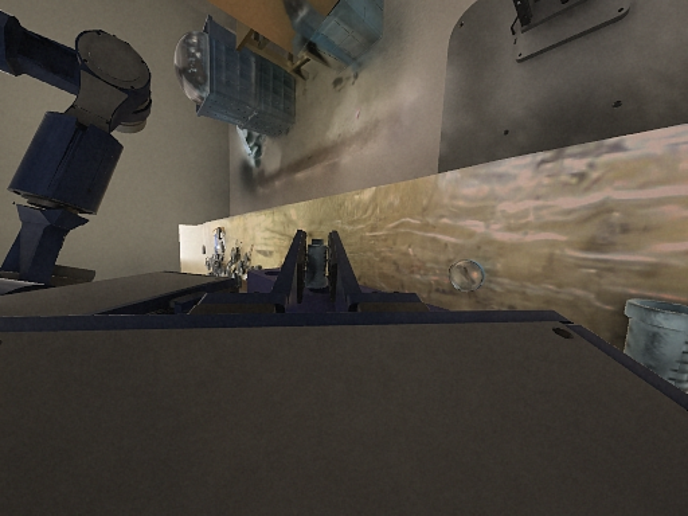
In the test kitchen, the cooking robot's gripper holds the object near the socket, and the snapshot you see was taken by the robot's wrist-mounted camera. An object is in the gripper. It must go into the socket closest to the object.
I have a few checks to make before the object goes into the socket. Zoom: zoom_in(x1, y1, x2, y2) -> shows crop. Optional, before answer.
zoom_in(250, 210, 390, 350)
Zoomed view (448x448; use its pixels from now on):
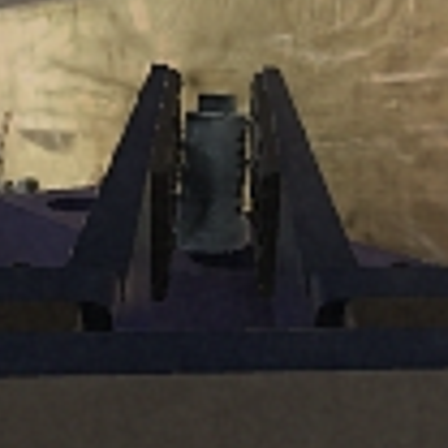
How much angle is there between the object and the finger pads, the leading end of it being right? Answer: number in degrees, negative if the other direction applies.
-2
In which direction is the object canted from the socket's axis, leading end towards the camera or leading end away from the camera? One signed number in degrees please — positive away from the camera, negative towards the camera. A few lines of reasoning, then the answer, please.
If it were straight, the object would be seen about 74° from end-on
It's seen about 73° from end-on
Its back end leans 74 - 73 = 1° towards the camera, so its leading end points away from the camera
Answer: 1
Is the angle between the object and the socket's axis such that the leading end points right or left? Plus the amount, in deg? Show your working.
Leading end at (209, 240)
30 mm back along its center line: (217, 109)
If it were straight, that would be at (216, 109)
The difference has a component of 0.5 px right
At about 4.57 px/mm, that's 0.5 / 4.57 = 0.1 mm
Its back end leans asin(0.1 / 30) = 0° that way
Answer: 0 deg
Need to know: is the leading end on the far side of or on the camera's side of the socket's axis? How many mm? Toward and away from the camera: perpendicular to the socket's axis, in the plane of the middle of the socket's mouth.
Can't tell exactly from this view: probably between 6.0 mm to the far side and 20.0 mm to the far side. I'd look again from closer, or from another side.
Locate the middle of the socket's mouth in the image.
(231, 256)
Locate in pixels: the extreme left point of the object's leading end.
(170, 239)
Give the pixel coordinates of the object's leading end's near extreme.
(208, 253)
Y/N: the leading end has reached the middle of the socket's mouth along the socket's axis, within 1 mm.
Yes
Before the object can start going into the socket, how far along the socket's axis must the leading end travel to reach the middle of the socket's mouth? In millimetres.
0.7 mm
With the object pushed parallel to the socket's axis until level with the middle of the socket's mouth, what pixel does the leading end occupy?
(209, 244)
